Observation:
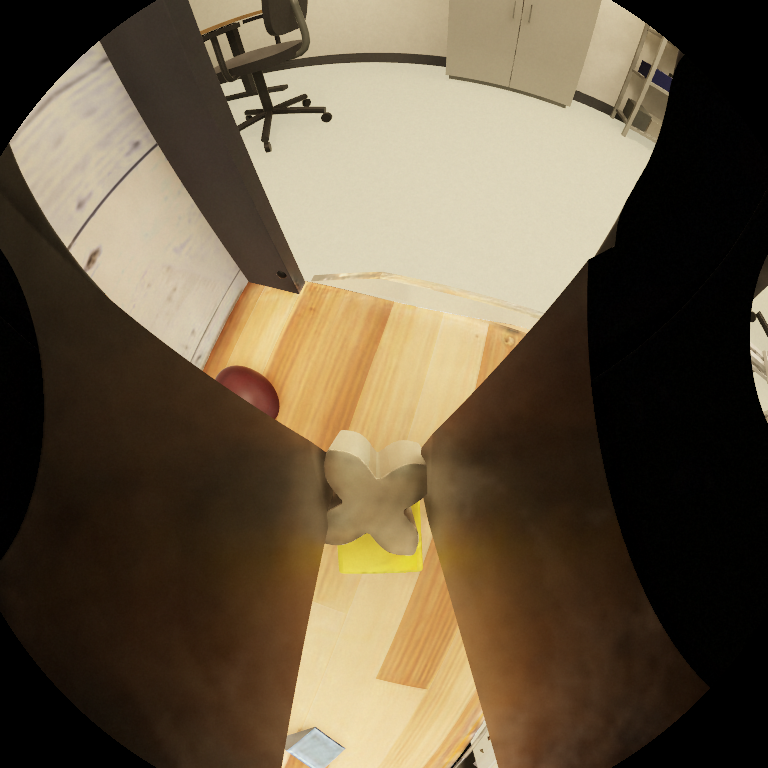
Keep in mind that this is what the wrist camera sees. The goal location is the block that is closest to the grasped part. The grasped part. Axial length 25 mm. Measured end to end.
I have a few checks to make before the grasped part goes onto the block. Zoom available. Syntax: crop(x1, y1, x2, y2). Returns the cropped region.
crop(190, 330, 570, 710)
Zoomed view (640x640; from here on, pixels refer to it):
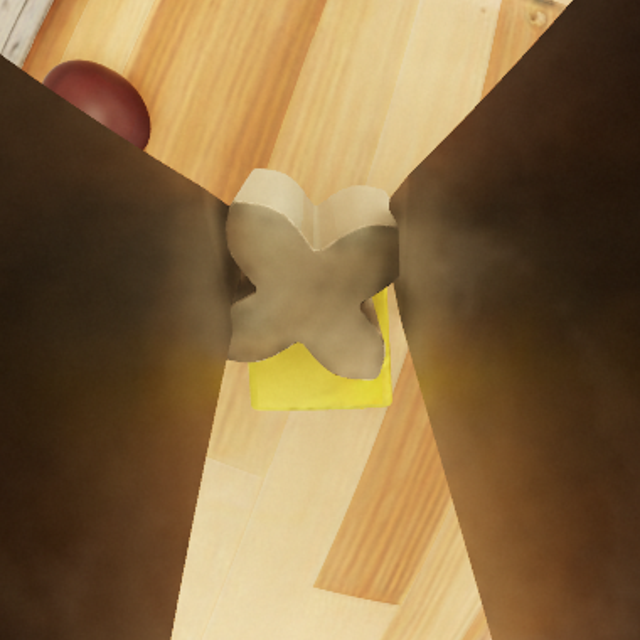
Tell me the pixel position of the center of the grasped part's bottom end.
[308, 242]
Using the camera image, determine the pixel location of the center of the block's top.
[316, 342]
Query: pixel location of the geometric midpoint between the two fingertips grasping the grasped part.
[305, 231]
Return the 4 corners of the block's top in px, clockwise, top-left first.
[242, 272], [384, 266], [392, 407], [250, 411]
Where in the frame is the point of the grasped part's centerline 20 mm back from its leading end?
[308, 285]
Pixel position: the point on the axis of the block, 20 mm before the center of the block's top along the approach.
[307, 365]
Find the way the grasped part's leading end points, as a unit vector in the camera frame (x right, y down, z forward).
[-0.03, -0.02, 1.00]
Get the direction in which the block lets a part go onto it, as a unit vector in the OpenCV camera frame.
[0.05, 0.30, 0.95]
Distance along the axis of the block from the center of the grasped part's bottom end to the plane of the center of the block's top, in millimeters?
Unclear when looking along the axis: about 0 to 12 mm. A look from the side would help.
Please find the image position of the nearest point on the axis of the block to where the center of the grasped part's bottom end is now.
[313, 352]
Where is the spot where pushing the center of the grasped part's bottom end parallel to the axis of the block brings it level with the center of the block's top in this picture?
[312, 242]
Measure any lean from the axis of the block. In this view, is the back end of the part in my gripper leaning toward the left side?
No
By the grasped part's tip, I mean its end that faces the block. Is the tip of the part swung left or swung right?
It's swung left.
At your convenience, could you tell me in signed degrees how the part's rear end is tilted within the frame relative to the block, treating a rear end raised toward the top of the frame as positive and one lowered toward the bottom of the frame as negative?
-18.6°
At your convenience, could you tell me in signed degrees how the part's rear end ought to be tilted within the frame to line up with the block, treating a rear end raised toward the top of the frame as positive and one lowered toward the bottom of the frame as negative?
+18.6°
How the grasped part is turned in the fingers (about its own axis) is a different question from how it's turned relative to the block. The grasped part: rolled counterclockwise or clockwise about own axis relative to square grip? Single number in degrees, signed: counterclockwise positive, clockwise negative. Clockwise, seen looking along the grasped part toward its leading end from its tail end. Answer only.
-13.3
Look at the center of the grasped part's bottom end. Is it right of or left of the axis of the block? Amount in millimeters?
Left, 0.8 mm
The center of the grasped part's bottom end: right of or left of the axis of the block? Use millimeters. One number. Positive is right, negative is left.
-0.8
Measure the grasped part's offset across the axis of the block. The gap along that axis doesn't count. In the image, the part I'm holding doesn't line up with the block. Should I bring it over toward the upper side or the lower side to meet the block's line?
lower
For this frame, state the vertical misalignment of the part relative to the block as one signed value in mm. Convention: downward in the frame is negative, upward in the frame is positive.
+20.1 mm
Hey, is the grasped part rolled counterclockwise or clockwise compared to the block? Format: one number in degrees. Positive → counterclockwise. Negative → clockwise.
-13.2
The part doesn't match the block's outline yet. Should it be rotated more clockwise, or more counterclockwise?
It should be rotated more counterclockwise.
